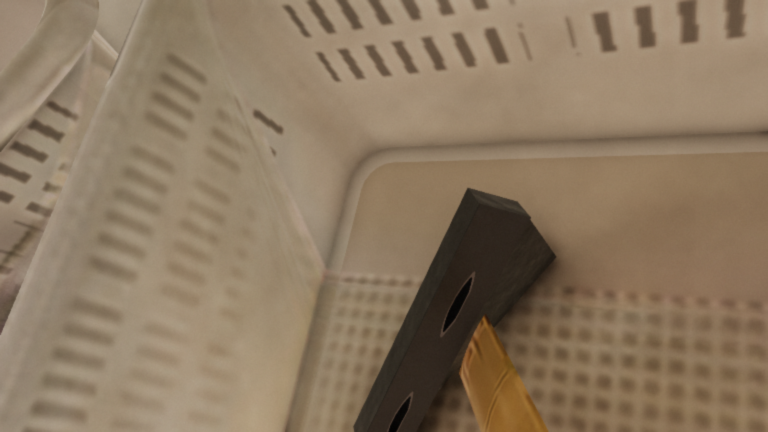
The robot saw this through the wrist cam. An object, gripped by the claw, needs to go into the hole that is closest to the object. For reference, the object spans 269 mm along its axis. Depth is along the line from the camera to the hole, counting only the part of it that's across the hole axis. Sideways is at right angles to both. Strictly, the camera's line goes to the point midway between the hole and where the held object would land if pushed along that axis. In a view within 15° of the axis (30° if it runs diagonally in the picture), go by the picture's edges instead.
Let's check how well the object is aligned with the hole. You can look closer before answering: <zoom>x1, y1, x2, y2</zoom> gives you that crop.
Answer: <zoom>350, 162, 620, 432</zoom>
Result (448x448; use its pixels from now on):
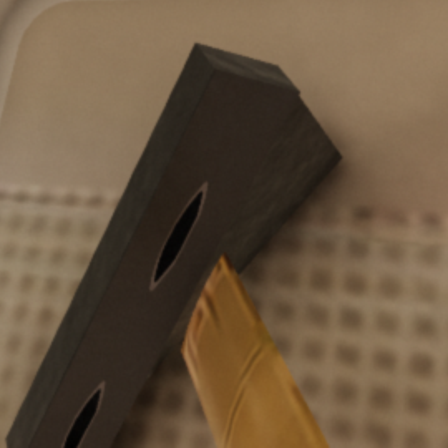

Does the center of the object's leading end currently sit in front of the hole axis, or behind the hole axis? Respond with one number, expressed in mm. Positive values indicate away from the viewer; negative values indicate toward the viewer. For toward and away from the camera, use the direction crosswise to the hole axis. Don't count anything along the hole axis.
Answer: +6.1

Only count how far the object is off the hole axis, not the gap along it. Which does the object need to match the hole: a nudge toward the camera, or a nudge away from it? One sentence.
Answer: It needs a nudge toward the camera.

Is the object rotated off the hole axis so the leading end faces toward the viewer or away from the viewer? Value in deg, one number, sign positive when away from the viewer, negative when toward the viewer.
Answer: +13

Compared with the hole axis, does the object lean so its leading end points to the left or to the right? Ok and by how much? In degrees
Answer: 1° right
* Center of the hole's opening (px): [177, 237]
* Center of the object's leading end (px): [202, 302]
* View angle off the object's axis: 33°
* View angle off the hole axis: 42°
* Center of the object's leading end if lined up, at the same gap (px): [201, 284]
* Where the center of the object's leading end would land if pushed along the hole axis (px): [178, 254]
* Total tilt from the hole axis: 13°
